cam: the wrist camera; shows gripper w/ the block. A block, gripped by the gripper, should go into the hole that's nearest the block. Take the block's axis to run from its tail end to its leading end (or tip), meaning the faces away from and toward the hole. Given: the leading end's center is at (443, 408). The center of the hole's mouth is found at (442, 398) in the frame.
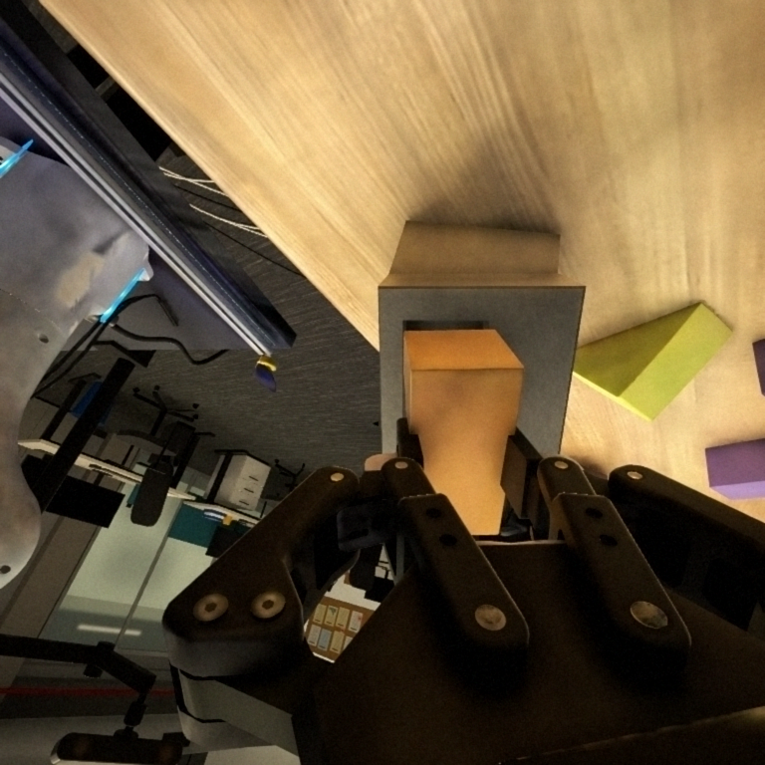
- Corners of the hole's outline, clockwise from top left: (402, 319), (489, 320), (478, 467), (402, 464)
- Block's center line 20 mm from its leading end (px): (451, 433)
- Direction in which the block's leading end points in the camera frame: [-0.02, -0.45, 0.89]
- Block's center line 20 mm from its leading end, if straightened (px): (444, 429)
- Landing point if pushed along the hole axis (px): (443, 393)

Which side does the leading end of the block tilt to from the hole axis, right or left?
Left

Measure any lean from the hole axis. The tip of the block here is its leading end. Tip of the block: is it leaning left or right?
Left.

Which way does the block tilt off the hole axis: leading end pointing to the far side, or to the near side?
Near side

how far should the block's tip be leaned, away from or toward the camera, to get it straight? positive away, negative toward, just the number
+6°

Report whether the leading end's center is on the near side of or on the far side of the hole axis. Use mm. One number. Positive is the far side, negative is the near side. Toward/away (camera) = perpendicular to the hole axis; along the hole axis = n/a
-2.4

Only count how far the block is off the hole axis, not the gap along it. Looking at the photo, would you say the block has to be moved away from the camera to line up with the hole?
Yes

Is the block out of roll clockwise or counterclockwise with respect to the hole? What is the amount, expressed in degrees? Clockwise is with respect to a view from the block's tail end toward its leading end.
1 degree clockwise

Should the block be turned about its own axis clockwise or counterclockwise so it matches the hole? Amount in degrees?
1 degree counterclockwise
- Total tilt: 10 degrees
